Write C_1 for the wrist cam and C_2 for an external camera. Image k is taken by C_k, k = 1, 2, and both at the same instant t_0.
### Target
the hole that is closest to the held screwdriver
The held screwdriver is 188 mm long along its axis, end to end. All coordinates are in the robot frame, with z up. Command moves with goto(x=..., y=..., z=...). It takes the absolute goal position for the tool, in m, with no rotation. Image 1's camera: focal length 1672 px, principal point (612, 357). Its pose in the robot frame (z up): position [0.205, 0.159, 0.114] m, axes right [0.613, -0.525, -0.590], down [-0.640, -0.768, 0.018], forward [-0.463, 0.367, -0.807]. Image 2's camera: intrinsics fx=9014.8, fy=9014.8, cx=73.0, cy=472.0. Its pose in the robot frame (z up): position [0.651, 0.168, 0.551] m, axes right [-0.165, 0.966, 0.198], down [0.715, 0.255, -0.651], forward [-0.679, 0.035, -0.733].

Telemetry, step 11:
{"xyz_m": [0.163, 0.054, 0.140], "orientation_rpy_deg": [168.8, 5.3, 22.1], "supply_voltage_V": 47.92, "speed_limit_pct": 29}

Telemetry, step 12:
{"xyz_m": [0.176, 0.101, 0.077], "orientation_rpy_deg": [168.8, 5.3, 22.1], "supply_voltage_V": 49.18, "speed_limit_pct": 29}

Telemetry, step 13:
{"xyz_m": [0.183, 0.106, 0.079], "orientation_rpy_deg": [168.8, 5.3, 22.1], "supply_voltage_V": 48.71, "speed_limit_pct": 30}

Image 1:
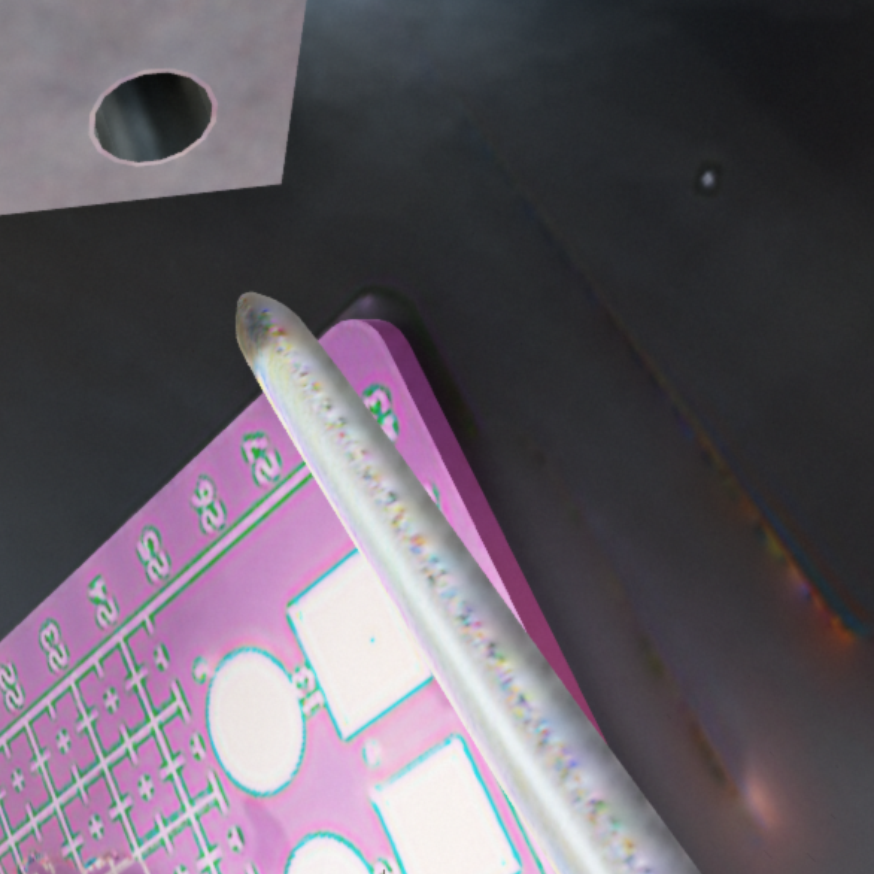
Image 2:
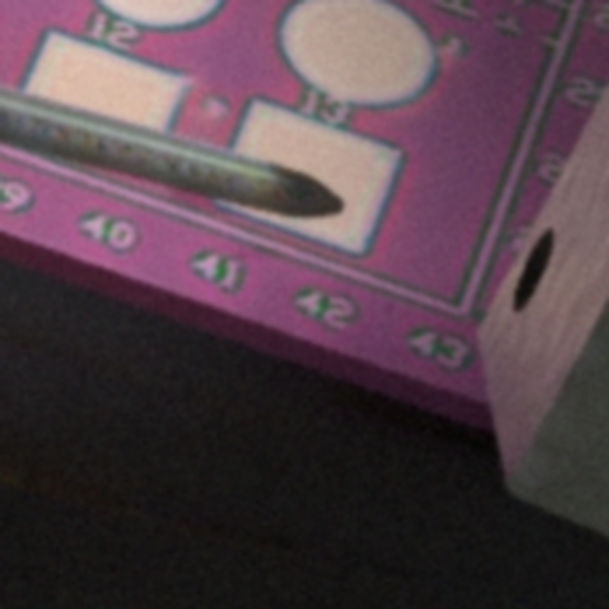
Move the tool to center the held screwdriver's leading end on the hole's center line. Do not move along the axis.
goto(x=0.182, y=0.106, z=0.080)

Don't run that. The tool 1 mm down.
goto(x=0.183, y=0.106, z=0.078)

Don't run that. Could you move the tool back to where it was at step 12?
goto(x=0.176, y=0.101, z=0.077)
